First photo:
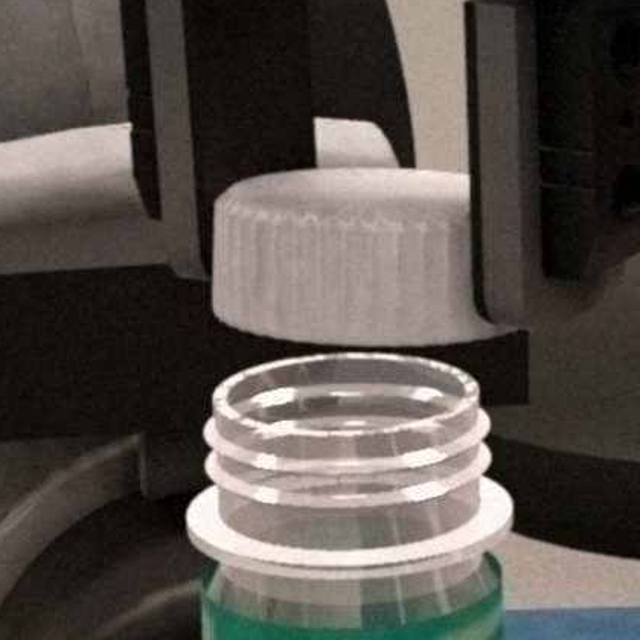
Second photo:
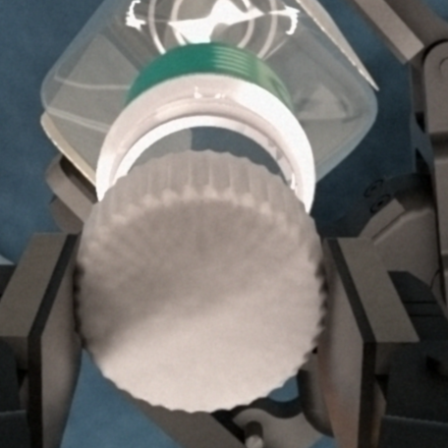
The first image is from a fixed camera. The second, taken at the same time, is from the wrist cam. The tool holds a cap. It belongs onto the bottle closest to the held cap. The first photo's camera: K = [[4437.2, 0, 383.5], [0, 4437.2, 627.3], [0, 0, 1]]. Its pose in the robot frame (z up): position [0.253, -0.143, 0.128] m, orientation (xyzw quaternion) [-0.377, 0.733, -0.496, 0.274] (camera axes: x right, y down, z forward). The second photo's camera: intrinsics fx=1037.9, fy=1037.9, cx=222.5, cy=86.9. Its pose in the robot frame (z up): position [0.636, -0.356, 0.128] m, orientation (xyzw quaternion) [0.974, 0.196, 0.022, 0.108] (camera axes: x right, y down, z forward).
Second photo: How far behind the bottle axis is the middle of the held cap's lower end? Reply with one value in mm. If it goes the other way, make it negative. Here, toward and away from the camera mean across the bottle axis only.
5

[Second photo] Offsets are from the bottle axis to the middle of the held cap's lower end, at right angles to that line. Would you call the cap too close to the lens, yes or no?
No

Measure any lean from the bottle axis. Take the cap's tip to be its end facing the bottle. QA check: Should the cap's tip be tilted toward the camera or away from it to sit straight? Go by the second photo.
The tip should be tilted 6° away from the camera.

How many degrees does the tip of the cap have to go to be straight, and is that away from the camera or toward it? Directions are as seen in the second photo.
6°, away from the camera

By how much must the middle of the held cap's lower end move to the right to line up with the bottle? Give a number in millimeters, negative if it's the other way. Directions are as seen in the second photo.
0

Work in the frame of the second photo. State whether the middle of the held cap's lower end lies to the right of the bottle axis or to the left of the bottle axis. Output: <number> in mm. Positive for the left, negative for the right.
0

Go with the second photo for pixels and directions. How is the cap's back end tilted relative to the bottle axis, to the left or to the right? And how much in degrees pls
1° right
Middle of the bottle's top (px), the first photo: (345, 393)
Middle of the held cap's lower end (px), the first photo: (374, 314)
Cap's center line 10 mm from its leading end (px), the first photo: (375, 227)
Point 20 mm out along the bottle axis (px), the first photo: (340, 223)
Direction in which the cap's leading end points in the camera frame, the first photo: [-0.02, 0.96, 0.26]
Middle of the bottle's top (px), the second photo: (204, 208)
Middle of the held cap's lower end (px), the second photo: (199, 259)
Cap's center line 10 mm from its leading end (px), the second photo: (199, 293)
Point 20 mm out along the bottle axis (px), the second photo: (202, 256)
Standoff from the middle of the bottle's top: 8 mm
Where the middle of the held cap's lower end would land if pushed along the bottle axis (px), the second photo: (200, 240)
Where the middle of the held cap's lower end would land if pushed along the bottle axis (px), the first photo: (376, 381)

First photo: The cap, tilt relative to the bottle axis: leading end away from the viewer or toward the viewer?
Toward
